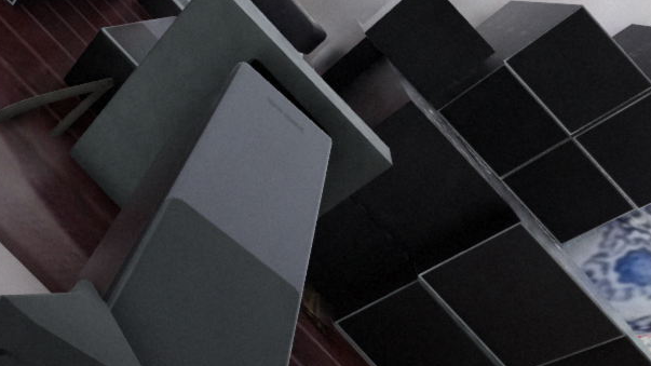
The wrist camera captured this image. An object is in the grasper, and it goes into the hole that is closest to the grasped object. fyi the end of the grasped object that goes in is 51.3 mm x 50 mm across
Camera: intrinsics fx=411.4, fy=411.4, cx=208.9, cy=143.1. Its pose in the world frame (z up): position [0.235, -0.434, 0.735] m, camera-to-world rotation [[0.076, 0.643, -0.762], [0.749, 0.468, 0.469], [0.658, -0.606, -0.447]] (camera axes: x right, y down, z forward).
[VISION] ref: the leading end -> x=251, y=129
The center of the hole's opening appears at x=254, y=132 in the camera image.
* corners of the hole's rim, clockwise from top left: x=253, y=55, x=334, y=138, x=255, y=201, x=184, y=127
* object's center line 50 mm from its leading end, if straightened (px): x=217, y=170
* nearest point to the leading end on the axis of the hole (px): x=247, y=142
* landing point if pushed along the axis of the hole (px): x=259, y=120

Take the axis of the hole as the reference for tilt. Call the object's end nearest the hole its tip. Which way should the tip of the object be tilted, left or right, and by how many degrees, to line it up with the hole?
Left, 2 degrees

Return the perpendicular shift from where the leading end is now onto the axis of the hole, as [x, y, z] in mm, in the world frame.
[1.6, 2.6, -5.8]

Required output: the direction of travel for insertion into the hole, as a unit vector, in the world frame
[-0.85, 0.52, 0.00]

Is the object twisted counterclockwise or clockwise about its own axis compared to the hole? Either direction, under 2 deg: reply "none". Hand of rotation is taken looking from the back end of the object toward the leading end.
none

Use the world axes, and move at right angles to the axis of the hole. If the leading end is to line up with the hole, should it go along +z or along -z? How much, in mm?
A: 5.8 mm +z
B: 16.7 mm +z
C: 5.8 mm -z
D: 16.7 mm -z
C

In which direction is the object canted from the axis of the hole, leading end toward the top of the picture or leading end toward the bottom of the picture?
up

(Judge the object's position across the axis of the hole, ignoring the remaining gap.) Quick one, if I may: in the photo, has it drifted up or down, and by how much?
Up, 6.2 mm

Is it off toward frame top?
Yes
